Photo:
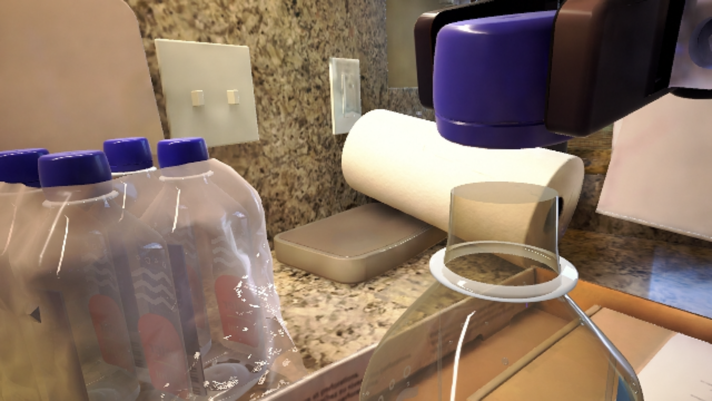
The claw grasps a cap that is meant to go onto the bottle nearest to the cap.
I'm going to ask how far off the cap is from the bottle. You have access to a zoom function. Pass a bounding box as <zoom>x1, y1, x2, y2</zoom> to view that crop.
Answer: <zoom>372, 0, 712, 340</zoom>
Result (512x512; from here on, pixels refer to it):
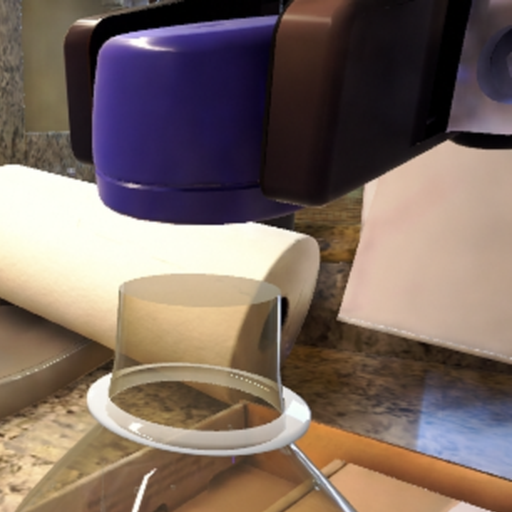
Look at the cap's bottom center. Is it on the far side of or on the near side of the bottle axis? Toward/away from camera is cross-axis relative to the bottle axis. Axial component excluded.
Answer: Near side
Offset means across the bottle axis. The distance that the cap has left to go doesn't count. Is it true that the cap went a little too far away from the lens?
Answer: No
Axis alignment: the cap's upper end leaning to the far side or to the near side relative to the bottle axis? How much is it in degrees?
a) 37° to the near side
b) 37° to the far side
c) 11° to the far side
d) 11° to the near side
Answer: d
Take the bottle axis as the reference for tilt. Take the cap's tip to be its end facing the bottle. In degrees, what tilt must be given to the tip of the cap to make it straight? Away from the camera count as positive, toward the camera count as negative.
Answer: -11°
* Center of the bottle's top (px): (196, 287)
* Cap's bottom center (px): (203, 193)
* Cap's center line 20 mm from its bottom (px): (210, 41)
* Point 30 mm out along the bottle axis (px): (204, 78)
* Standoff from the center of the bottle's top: 14.4 mm
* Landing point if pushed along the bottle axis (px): (199, 291)
